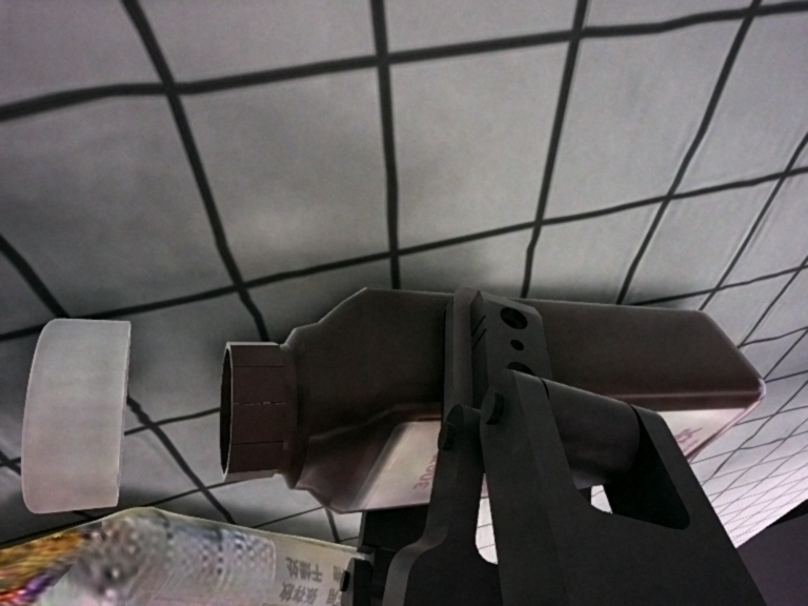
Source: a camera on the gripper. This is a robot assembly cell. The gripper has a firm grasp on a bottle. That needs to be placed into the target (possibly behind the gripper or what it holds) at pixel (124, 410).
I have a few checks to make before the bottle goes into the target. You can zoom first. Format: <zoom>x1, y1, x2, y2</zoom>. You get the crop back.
<zoom>100, 140, 510, 550</zoom>
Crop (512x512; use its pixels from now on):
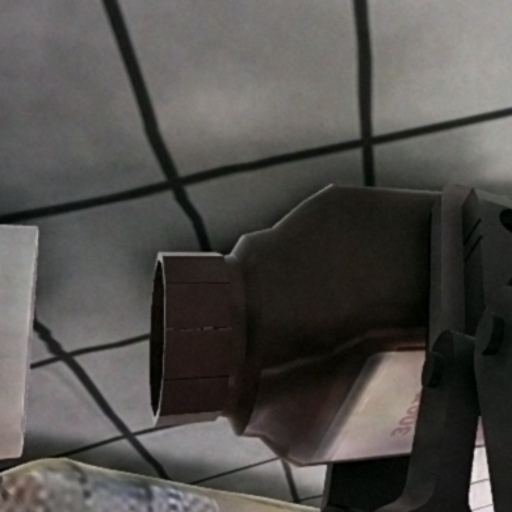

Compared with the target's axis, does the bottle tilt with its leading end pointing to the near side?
No

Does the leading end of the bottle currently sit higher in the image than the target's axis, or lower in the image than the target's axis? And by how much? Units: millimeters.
0 mm

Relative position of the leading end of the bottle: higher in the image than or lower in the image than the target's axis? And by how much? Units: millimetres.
0 mm

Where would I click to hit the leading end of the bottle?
(155, 336)

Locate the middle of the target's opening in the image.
(30, 337)

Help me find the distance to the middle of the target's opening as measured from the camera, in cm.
12.5 cm

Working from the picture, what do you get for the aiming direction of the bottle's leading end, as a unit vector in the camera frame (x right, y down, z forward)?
[-0.92, -0.05, -0.40]

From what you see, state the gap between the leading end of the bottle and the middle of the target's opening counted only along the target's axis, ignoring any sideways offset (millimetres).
21 mm

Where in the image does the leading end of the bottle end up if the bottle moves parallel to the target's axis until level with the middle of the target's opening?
(30, 340)

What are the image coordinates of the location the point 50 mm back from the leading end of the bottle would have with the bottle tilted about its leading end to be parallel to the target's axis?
(392, 329)
